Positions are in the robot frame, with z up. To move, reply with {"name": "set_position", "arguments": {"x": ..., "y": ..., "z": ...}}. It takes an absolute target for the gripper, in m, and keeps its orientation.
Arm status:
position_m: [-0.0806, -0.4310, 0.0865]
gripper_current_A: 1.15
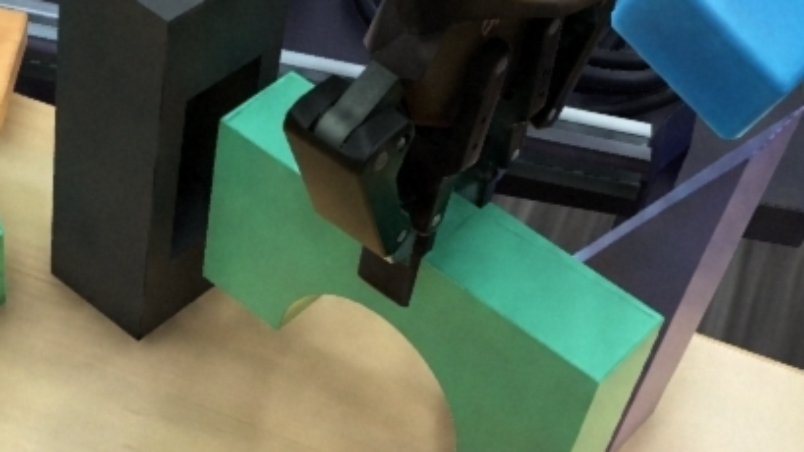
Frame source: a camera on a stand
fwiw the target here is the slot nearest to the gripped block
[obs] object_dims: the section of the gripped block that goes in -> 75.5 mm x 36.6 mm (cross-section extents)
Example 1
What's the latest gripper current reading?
1.15 A
